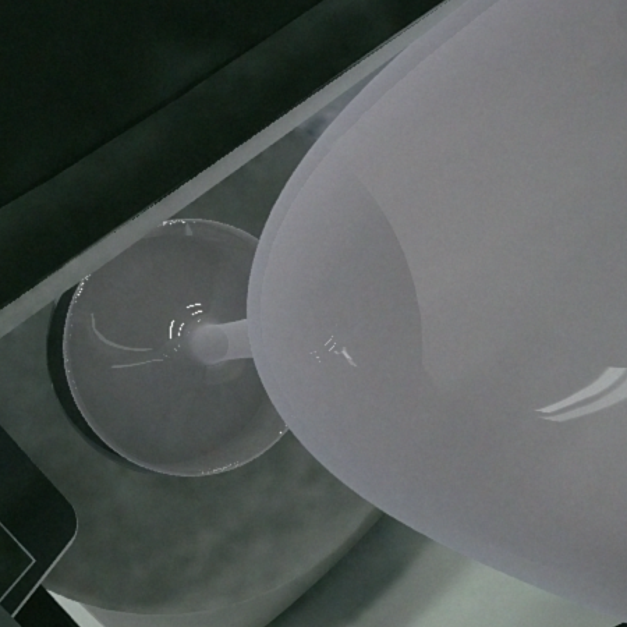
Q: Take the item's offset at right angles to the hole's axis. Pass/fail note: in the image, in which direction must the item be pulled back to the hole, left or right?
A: Left
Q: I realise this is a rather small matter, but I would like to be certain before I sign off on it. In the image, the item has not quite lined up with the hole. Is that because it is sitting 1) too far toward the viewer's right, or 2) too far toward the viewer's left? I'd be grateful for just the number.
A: 1
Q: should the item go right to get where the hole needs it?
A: no
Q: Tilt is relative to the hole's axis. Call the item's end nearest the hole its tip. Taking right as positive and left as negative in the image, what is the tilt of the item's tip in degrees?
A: -4°
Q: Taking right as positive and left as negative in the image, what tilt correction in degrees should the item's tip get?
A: 4°
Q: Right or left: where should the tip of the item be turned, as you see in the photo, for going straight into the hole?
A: right
